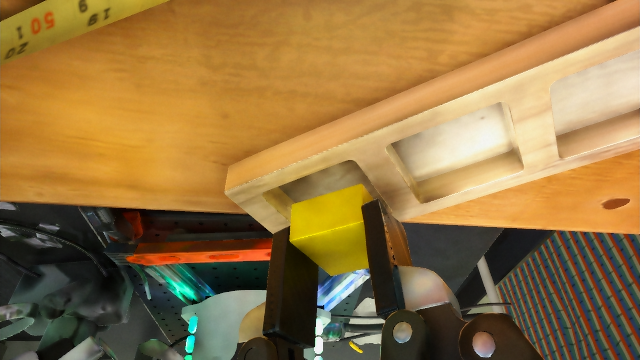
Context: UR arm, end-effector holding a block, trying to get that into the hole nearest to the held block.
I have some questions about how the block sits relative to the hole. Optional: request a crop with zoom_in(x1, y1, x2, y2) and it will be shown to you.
zoom_in(200, 70, 490, 360)
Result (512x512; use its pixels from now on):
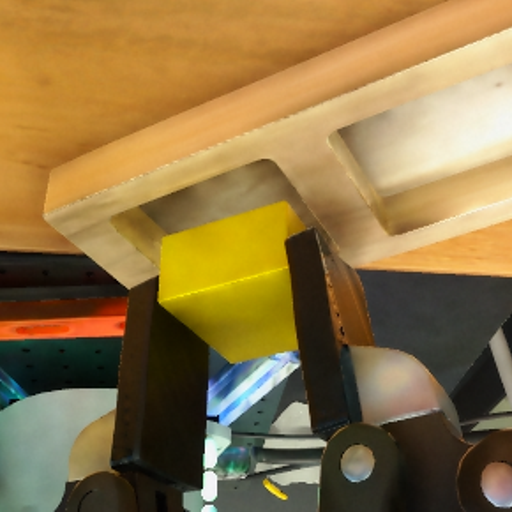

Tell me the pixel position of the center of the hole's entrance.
(227, 236)

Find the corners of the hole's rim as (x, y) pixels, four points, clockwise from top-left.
(103, 218), (270, 155), (342, 252), (194, 298)

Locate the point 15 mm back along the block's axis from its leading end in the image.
(258, 319)

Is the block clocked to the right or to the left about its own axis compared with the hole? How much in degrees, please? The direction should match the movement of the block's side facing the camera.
Right, 1 deg

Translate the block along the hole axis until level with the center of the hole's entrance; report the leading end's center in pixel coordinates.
(254, 233)

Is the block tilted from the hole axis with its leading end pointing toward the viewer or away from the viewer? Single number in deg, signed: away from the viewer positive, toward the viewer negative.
-1

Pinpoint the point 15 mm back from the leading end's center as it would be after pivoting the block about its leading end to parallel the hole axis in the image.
(259, 318)

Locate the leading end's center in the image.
(255, 256)

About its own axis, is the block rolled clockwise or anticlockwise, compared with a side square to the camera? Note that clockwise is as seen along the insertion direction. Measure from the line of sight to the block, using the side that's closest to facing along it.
Anticlockwise
